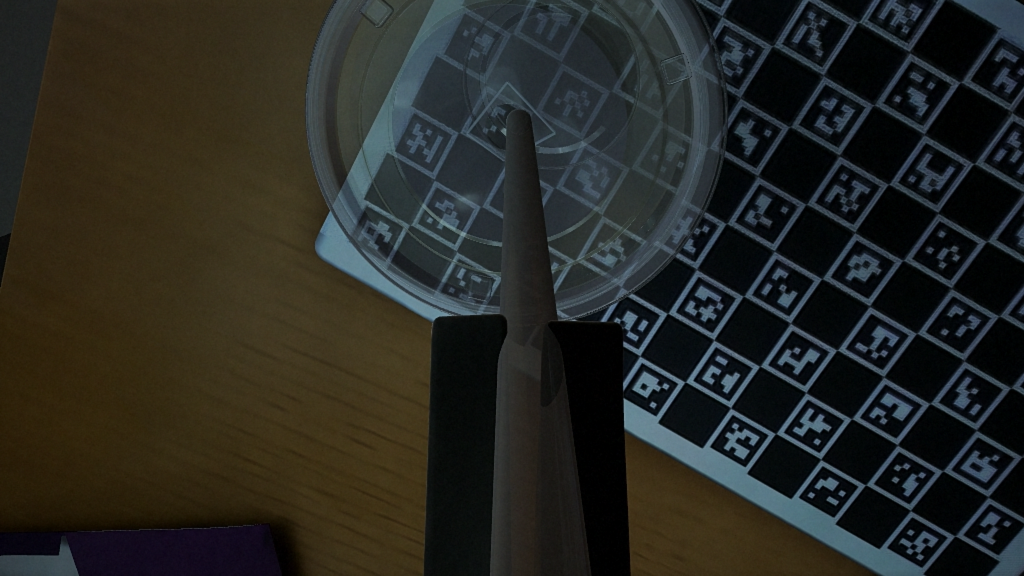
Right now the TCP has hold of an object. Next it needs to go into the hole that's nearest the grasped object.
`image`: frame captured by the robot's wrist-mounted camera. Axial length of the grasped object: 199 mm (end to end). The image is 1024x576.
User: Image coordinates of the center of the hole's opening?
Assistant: (512, 123)
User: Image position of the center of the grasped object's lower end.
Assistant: (519, 121)
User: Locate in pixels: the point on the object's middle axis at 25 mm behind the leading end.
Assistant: (520, 139)
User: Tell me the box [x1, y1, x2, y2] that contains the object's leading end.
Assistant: [506, 108, 532, 134]
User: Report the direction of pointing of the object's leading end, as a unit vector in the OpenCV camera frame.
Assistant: [0.00, -0.31, 0.95]
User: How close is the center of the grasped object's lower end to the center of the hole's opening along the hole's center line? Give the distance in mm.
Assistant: Can't tell exactly when looking along the axis: roughly 0 to 7 mm. A side view would help.
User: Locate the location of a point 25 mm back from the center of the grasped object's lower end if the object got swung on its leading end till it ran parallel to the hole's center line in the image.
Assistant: (502, 138)
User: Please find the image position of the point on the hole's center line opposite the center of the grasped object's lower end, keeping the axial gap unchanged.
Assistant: (511, 124)
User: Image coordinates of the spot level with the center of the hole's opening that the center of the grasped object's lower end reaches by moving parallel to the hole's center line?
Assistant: (520, 120)
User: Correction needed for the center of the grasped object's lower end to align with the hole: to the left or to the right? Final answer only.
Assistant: left
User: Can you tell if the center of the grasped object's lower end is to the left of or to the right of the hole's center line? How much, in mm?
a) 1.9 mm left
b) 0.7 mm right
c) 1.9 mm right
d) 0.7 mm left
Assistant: c
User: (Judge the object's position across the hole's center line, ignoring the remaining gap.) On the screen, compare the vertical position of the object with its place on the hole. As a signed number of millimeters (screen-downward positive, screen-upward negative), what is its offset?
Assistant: -0.7 mm
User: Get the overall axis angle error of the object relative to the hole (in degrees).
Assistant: 8.6
